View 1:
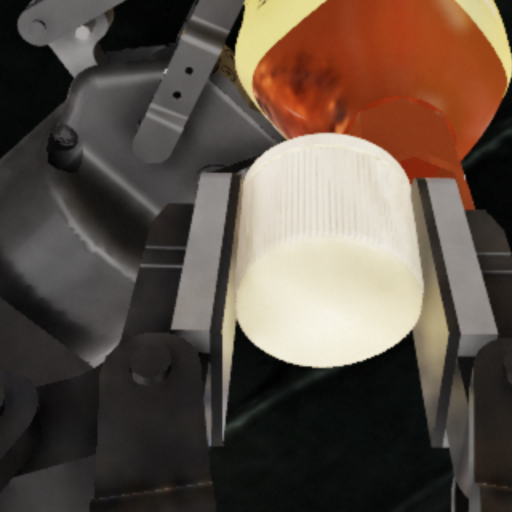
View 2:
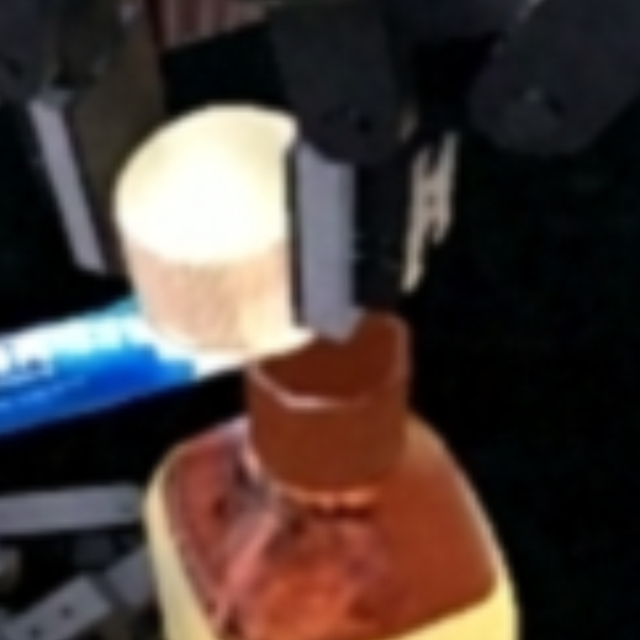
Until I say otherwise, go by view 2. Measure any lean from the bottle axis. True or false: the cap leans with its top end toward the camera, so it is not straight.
True

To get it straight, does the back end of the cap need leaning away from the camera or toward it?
Away from the camera

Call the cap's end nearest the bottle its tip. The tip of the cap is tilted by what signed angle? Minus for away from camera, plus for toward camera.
-7°

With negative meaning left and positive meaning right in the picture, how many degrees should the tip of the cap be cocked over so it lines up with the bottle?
-4°

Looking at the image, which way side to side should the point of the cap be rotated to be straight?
Left

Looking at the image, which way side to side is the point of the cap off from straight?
Right

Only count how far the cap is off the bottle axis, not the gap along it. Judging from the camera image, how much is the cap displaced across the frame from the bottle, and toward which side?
12.5 mm toward the left

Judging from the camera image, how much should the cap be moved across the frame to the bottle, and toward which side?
12.5 mm toward the right

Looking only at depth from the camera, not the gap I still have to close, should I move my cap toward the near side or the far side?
Toward the near side.

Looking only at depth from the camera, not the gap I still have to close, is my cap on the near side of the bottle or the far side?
It's on the far side.

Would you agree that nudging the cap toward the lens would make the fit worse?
No
